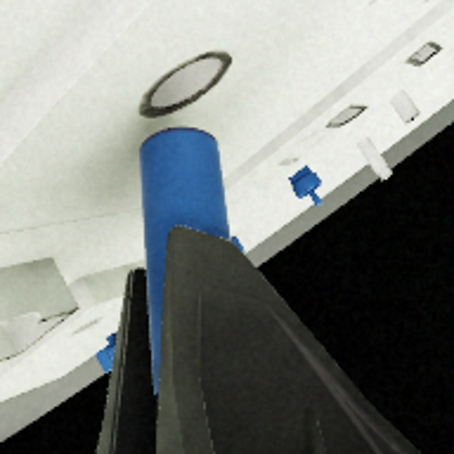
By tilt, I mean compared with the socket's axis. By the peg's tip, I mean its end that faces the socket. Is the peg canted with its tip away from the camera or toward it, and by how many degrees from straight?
Tip away from the camera, 20°

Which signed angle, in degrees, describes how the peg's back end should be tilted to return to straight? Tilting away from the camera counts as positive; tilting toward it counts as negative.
+20°

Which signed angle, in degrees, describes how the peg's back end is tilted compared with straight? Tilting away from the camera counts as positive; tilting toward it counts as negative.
-20°

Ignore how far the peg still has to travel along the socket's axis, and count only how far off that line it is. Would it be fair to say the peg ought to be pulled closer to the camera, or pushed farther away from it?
pushed

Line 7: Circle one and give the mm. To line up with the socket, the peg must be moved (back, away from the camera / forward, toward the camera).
Back, away from the camera, 4.5 mm

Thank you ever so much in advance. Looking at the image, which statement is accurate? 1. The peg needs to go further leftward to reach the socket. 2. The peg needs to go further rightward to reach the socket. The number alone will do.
2

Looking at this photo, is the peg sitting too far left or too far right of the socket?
It's sitting too far left.

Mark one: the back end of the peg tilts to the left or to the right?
left

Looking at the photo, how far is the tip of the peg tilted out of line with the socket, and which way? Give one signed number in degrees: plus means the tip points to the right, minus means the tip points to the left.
21°
